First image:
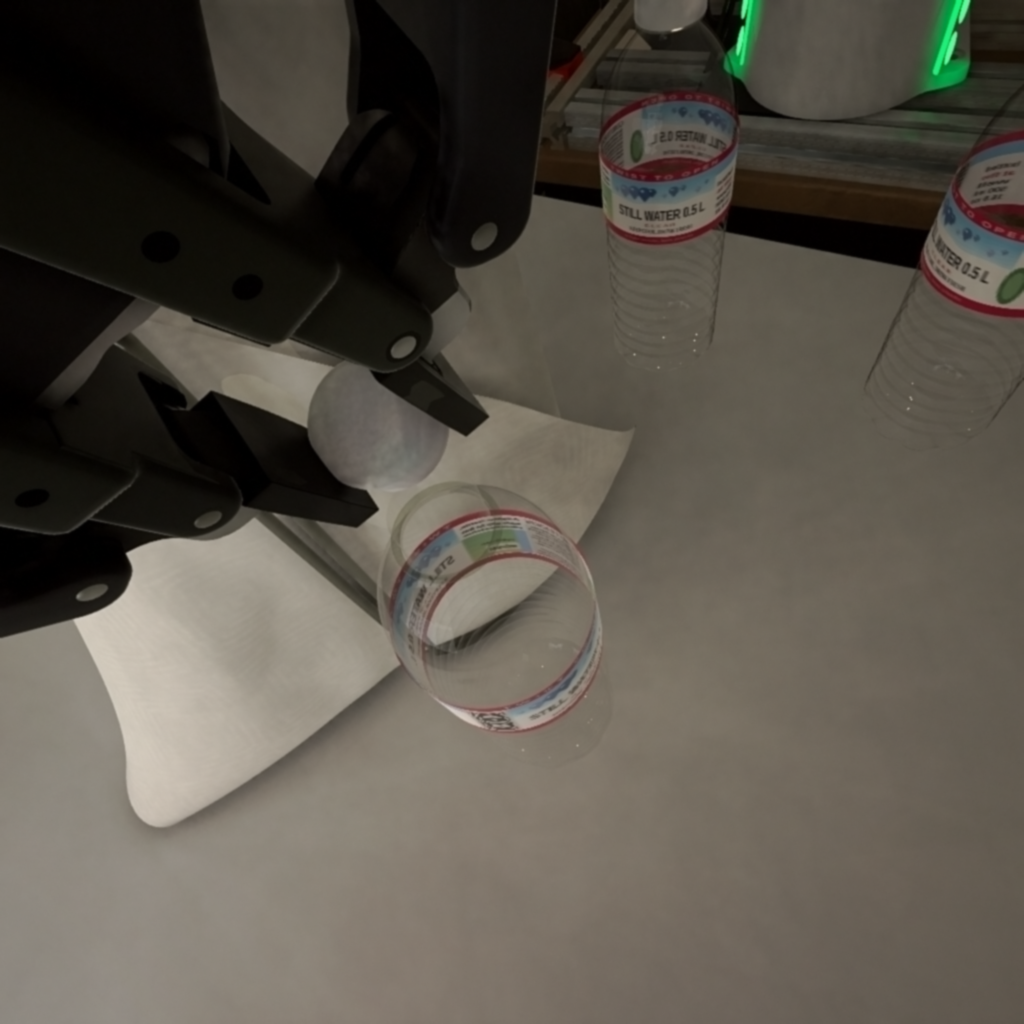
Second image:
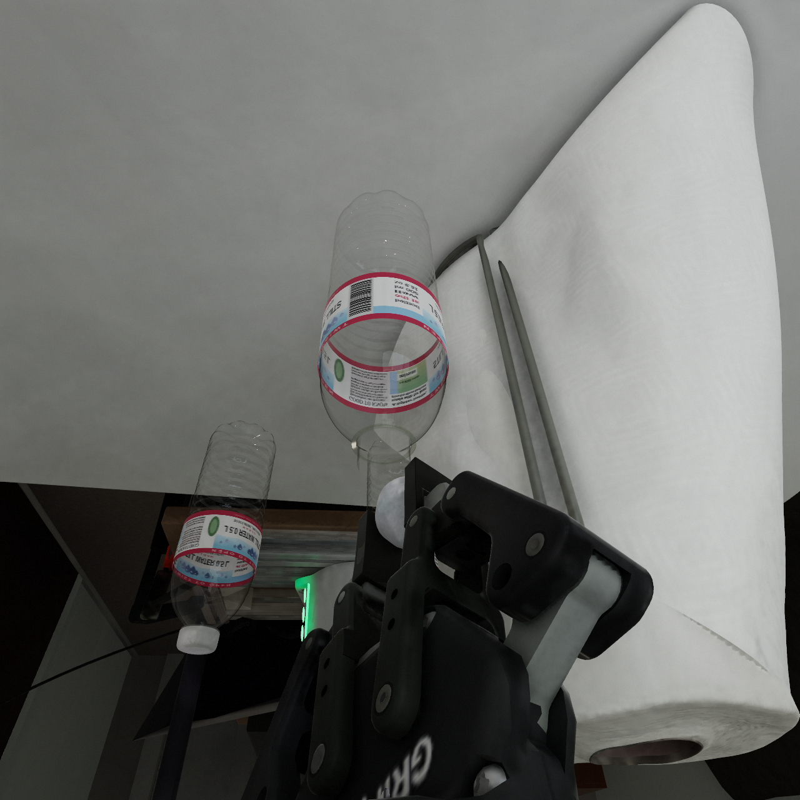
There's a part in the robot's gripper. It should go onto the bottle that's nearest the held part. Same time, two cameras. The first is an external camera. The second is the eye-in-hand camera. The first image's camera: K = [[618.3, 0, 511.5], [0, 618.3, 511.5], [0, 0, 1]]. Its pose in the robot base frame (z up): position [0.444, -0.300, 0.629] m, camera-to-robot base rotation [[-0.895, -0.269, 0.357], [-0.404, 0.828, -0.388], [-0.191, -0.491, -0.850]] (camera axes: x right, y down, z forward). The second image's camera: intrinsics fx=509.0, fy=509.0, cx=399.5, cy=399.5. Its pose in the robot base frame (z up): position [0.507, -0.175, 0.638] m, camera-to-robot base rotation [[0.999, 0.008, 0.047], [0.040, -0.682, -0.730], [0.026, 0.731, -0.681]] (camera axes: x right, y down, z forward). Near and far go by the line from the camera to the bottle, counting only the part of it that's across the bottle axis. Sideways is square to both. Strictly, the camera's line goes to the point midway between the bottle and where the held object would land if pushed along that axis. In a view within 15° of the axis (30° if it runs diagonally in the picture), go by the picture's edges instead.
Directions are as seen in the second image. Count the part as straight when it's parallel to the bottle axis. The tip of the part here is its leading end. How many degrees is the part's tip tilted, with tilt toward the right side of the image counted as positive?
7°
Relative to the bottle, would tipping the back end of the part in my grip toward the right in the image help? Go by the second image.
Yes
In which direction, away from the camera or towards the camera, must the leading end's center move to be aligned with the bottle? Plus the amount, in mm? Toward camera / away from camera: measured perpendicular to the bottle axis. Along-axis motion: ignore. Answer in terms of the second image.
10 mm towards
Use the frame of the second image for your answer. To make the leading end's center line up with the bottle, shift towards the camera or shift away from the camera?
towards
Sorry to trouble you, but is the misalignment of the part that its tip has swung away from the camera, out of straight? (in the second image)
Yes
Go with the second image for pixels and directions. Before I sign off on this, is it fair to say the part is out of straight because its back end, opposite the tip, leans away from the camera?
No
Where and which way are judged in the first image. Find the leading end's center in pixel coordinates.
[389, 428]
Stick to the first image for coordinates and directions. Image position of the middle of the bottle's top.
[433, 508]
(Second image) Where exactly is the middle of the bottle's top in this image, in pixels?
[384, 465]
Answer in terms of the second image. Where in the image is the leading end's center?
[411, 506]
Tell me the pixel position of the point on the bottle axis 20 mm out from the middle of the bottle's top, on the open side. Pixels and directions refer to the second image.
[384, 507]
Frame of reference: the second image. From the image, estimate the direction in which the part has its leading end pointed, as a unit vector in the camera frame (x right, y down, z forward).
[0.10, -0.32, 0.94]
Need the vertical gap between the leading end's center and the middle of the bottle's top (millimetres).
14
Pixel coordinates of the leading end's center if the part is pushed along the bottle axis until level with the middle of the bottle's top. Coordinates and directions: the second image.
[410, 478]
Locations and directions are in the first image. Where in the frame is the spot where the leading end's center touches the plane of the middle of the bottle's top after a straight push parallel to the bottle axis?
[409, 463]
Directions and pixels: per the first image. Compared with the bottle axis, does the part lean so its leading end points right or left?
right
